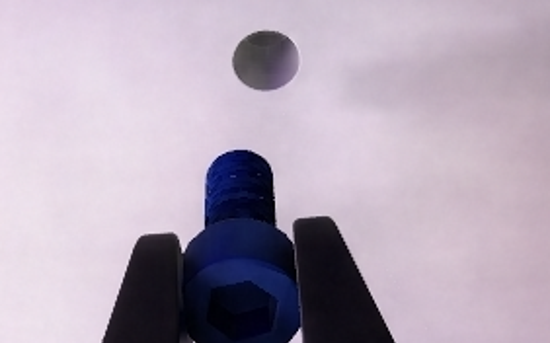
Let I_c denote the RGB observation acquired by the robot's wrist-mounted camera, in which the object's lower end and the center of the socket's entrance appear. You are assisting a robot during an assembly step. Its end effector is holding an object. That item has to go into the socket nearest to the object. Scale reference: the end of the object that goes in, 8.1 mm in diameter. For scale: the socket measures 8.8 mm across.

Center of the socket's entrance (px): (266, 61)
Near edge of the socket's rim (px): (265, 31)
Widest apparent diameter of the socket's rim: 65 px
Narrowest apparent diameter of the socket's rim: 58 px
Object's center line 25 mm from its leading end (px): (241, 292)
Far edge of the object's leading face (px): (240, 206)
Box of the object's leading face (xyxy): [205, 147, 272, 206]
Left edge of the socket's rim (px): (233, 62)
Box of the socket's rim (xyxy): [233, 31, 298, 90]
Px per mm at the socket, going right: 7.3
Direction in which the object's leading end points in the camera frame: [0.05, -0.51, 0.86]
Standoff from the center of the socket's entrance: 25.8 mm
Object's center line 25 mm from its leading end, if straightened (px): (239, 306)
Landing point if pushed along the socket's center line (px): (239, 78)
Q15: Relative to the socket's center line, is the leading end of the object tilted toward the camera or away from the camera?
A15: Away
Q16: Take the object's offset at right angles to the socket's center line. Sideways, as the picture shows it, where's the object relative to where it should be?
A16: Too far left
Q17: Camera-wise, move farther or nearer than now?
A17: Nearer
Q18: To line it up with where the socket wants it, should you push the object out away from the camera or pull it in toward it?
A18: Pull in
